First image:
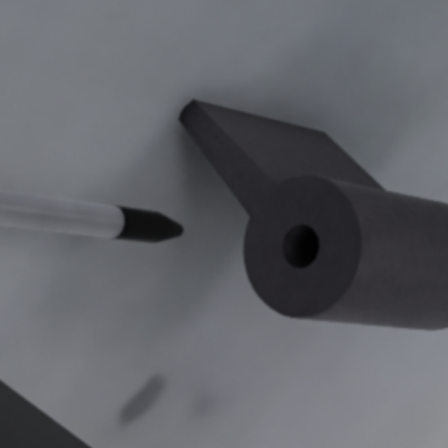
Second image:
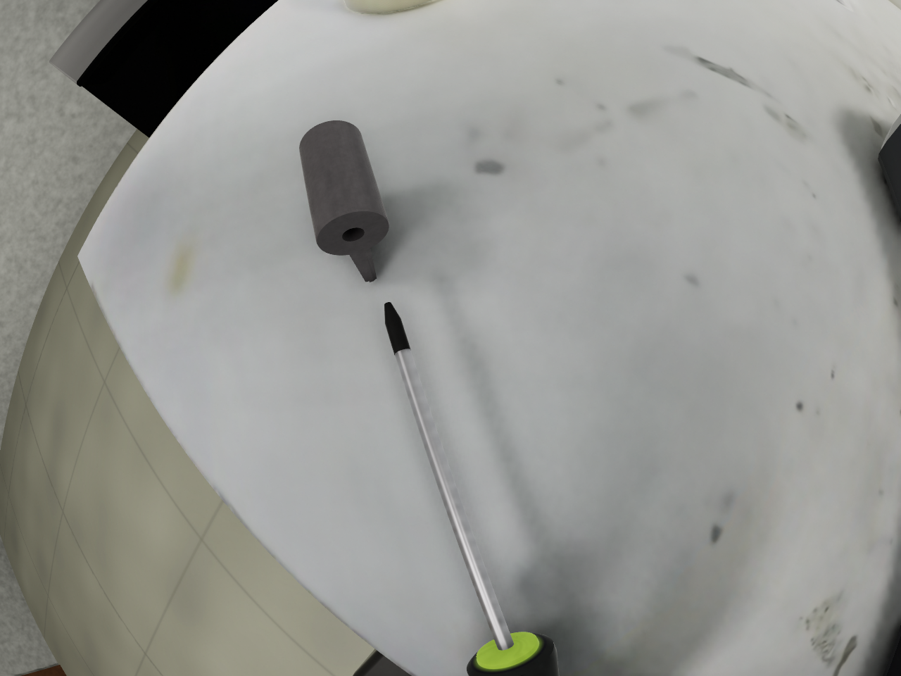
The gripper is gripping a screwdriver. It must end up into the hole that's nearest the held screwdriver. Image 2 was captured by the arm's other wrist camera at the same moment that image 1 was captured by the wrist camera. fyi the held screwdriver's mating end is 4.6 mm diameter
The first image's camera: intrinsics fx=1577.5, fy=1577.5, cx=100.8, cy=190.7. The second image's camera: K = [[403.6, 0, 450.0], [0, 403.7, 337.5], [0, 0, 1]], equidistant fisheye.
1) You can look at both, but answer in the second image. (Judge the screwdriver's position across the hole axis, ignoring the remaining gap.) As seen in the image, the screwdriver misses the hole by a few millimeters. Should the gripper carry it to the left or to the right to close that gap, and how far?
To the left, 4 mm
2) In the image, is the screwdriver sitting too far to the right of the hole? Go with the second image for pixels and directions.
Yes
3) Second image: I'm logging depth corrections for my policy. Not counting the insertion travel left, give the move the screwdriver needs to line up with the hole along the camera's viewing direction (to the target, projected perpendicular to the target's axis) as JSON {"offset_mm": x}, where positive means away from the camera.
{"offset_mm": -5}
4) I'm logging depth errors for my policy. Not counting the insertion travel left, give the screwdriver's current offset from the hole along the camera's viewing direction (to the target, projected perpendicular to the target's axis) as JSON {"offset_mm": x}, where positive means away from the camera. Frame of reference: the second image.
{"offset_mm": 5}
